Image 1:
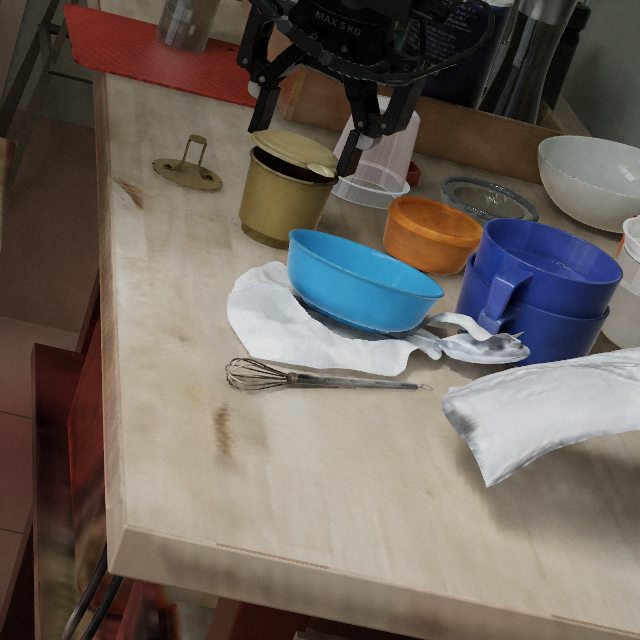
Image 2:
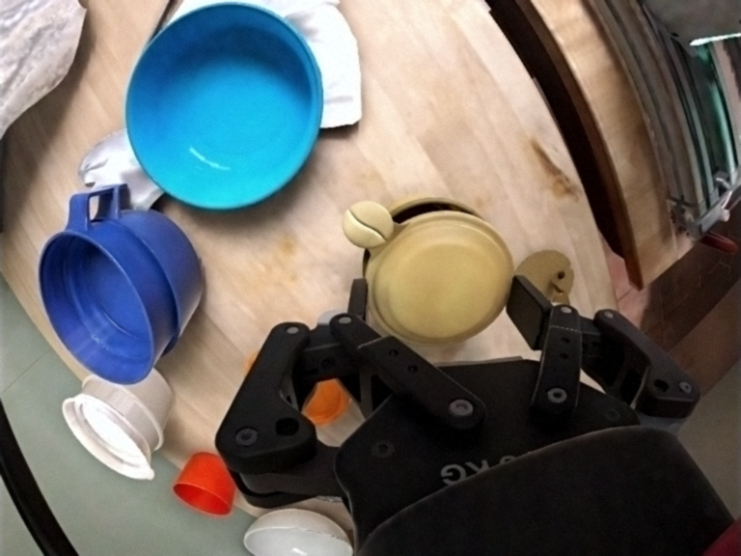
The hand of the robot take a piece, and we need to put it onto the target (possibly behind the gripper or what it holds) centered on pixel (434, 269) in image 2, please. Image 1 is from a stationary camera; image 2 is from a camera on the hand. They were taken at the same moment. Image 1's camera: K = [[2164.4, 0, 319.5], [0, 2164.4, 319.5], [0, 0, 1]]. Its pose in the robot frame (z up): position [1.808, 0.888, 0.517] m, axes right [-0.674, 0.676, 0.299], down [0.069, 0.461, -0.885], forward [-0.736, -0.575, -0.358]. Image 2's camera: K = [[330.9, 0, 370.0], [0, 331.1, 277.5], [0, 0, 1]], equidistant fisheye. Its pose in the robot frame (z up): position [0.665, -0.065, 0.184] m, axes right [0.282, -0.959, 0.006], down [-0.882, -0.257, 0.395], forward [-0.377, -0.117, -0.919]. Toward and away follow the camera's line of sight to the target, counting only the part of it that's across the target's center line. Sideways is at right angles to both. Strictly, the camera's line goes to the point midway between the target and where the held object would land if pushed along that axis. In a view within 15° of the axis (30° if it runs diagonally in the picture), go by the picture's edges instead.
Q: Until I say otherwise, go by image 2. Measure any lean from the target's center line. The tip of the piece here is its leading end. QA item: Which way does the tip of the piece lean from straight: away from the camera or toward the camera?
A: The tip leans 4° toward the camera.

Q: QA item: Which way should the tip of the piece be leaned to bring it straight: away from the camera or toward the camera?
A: The tip should be leaned 4° away from the camera.

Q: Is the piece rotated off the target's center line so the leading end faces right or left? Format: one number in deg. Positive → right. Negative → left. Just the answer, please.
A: +3

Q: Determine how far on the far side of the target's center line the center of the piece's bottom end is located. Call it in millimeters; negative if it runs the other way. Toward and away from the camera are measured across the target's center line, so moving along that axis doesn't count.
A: +7
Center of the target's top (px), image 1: (294, 163)
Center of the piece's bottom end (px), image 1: (297, 154)
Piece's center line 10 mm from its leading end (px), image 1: (302, 142)
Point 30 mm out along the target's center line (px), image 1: (306, 127)
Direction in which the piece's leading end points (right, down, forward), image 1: [-0.35, 0.89, 0.28]
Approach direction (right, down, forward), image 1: [-0.30, 0.88, 0.36]
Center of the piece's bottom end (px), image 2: (441, 284)
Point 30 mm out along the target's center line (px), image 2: (447, 296)
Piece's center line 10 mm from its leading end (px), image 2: (444, 295)
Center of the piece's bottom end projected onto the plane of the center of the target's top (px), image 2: (438, 280)
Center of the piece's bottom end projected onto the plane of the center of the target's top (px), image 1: (295, 161)

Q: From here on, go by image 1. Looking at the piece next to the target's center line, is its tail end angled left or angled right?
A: Right

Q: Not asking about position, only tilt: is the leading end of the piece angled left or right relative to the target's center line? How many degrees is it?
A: 3° left
